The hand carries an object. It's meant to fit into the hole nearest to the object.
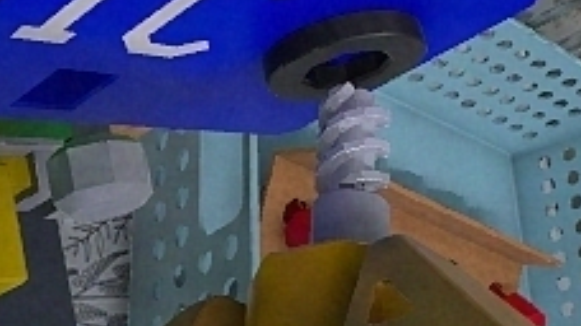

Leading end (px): [354, 98]
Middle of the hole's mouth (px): [347, 70]
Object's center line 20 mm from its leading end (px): [350, 224]
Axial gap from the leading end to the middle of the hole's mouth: 5.4 mm
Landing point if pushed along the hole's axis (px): [345, 63]
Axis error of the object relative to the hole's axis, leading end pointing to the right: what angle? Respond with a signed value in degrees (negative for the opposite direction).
13.8
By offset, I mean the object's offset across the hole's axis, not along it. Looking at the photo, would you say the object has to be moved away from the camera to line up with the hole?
Yes
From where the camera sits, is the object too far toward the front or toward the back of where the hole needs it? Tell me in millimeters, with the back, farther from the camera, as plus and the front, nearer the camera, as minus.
-3.0 mm
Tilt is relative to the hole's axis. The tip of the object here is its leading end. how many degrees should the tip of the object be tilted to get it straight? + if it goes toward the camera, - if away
+17.4°
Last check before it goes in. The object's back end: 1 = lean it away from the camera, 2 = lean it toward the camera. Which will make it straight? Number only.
1
